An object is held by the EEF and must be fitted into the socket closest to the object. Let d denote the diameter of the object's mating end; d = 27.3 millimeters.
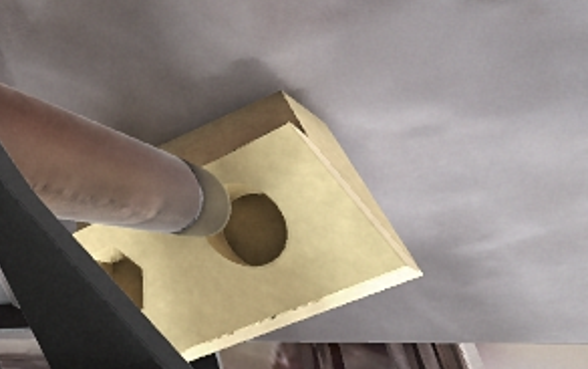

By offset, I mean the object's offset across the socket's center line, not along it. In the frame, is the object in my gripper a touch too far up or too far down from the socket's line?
up
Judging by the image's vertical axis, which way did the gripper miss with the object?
Up
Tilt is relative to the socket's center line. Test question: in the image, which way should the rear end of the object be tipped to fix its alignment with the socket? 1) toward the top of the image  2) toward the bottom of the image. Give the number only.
1
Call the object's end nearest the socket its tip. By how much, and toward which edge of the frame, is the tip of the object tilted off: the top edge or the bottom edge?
2° toward the top edge
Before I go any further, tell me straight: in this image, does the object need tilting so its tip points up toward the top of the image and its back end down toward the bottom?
No
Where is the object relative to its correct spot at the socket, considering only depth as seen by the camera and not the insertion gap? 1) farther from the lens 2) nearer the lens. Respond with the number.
1
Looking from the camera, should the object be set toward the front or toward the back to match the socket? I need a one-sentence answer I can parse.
It should be set toward the front.
